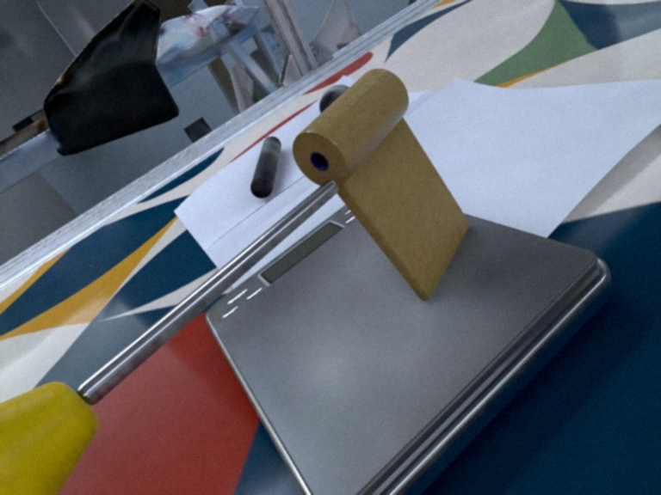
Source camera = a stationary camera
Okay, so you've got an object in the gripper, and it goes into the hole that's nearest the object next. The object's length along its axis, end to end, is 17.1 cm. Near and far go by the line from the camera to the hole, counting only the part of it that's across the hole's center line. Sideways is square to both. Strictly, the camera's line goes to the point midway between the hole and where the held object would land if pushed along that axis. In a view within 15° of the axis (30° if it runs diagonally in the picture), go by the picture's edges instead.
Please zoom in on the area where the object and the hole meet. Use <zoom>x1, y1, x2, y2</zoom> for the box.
<zoom>270, 140, 410, 280</zoom>
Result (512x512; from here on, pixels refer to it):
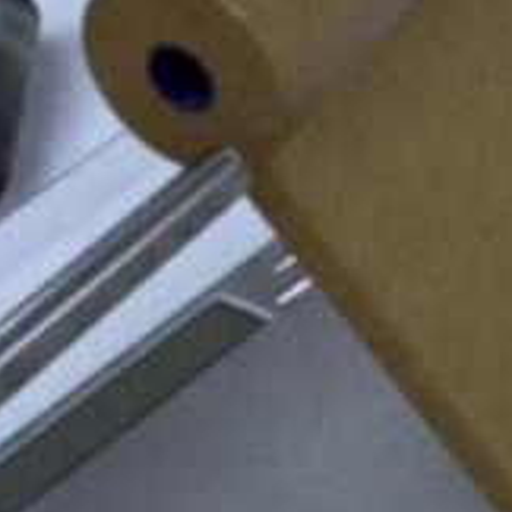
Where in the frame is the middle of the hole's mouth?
x=180, y=78
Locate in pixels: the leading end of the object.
x=233, y=165
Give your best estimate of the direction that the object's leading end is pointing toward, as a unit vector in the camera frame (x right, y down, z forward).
[0.59, -0.58, 0.57]
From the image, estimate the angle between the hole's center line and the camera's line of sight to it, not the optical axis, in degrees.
50°
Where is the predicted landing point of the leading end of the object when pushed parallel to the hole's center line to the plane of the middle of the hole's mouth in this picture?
x=247, y=149
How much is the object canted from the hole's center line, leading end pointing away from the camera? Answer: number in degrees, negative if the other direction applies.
1
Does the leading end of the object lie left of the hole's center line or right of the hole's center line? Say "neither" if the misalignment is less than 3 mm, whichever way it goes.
Right
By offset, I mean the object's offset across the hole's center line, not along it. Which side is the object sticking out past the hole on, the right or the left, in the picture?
right
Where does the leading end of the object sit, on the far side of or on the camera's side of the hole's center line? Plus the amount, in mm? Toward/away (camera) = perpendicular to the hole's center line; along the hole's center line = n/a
Far side, 0.5 mm
